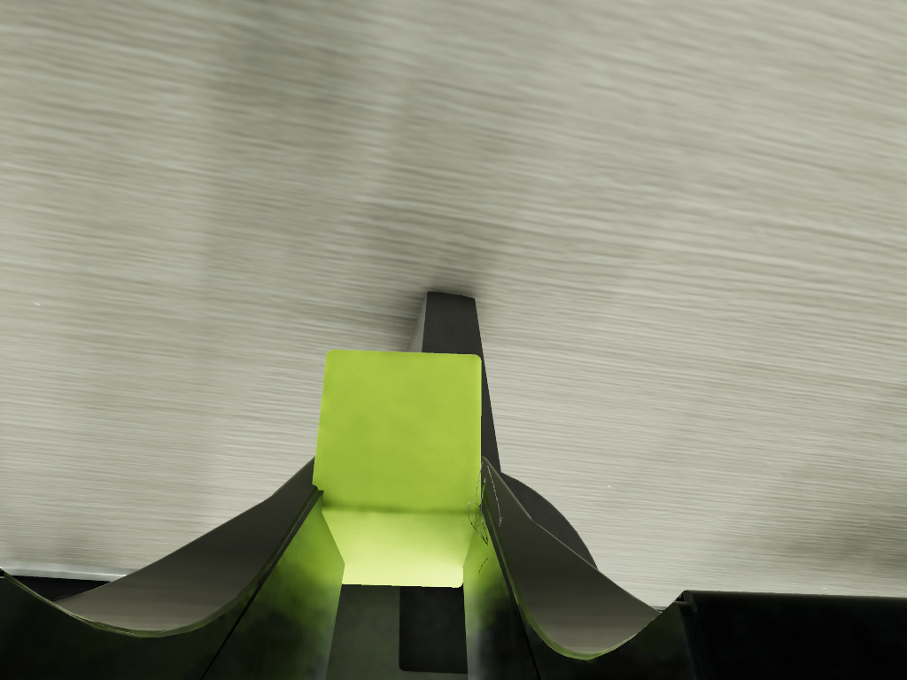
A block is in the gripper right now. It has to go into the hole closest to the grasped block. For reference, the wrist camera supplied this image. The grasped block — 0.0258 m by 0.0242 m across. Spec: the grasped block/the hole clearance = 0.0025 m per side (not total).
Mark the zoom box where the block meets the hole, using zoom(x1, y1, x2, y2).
zoom(120, 200, 600, 680)
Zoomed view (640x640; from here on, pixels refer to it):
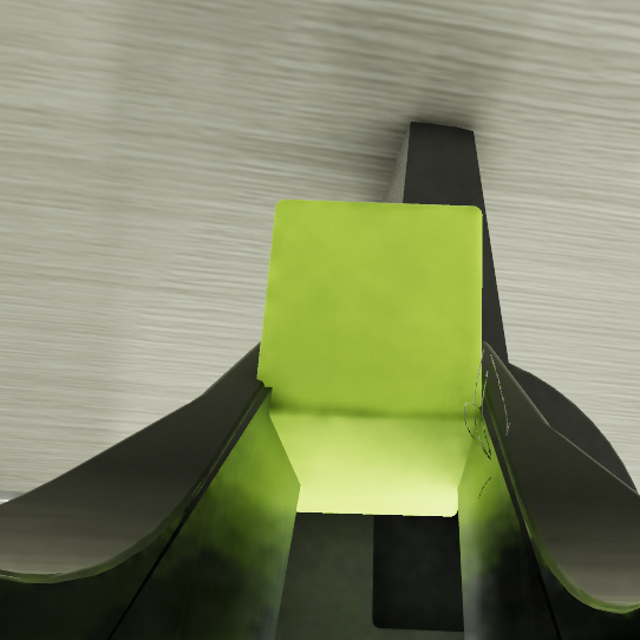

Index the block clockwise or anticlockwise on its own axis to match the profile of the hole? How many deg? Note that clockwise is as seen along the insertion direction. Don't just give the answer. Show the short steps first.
Across its leading end, its midline runs from (299, 426) to (458, 431)
Matched to the hole, that would run from (299, 427) to (458, 429)
So it's rolled about 1° clockwise
Answer: 1 deg anticlockwise

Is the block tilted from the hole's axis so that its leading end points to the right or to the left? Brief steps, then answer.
Leading end at (379, 428)
50 mm back along its center line: (373, 304)
If it were straight, that would be at (469, 251)
The difference has a component of 91.7 px to the left
At about 8.61 px/mm, that's 91.7 / 8.61 = 10.7 mm
Its back end leans asin(10.7 / 50) = 12° that way, so its leading end points to the right
Answer: Right

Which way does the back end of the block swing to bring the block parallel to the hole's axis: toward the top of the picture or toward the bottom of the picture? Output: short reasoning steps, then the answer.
Leading end at (379, 428)
50 mm back along its center line: (373, 304)
If it were straight, that would be at (469, 251)
The difference has a component of 57.3 px toward the bottom of the picture
At about 7.44 px/mm, that's 57.3 / 7.44 = 7.7 mm
Its back end leans asin(7.7 / 50) = 9° that way, so its leading end points toward the top of the picture
Answer: Up

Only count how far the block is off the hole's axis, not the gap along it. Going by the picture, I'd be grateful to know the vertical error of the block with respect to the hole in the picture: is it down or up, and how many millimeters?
Up, 5.5 mm

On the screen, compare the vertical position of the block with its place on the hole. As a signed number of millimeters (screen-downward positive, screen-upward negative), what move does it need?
+5.5 mm

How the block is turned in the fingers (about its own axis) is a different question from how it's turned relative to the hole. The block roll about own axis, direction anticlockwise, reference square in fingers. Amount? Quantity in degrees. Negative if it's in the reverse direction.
0
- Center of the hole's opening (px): (455, 539)
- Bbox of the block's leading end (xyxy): [291, 345, 459, 517]
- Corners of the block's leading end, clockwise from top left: (306, 345), (459, 350), (457, 517), (291, 513)
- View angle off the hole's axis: 24 deg
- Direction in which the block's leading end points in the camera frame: [-0.04, 0.48, 0.88]
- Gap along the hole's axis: 28.9 mm
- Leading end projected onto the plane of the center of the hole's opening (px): (344, 497)
